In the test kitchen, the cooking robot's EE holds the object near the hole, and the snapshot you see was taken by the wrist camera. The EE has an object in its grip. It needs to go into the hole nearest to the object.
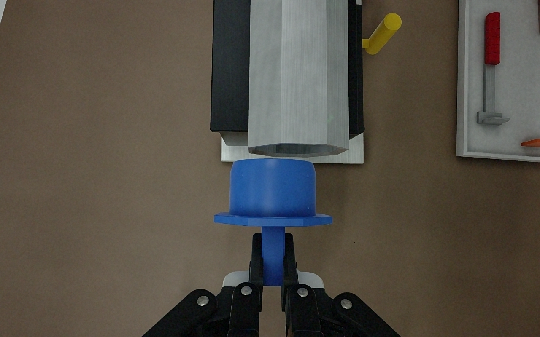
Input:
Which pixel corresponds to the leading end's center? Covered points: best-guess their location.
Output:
[273, 163]

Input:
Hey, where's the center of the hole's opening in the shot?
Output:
[296, 151]

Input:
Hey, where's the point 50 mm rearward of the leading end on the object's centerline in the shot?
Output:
[271, 252]

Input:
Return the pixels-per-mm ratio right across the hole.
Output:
1.6

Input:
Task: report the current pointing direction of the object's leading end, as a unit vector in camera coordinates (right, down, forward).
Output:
[0.01, -1.00, 0.09]

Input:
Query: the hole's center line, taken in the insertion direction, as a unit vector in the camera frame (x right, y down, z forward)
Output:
[0.01, -1.00, 0.08]

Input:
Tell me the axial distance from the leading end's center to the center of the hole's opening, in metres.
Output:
0.0084 m

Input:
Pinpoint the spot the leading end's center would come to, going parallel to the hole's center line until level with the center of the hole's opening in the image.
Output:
[273, 148]

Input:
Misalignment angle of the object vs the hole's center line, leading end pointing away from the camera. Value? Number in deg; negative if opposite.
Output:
1

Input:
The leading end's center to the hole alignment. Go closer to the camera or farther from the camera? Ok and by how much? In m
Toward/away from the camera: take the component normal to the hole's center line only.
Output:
Can't tell exactly from this view: probably between 0.0090 m farther and 0.0270 m farther. I'd look again from closer, or from another side.
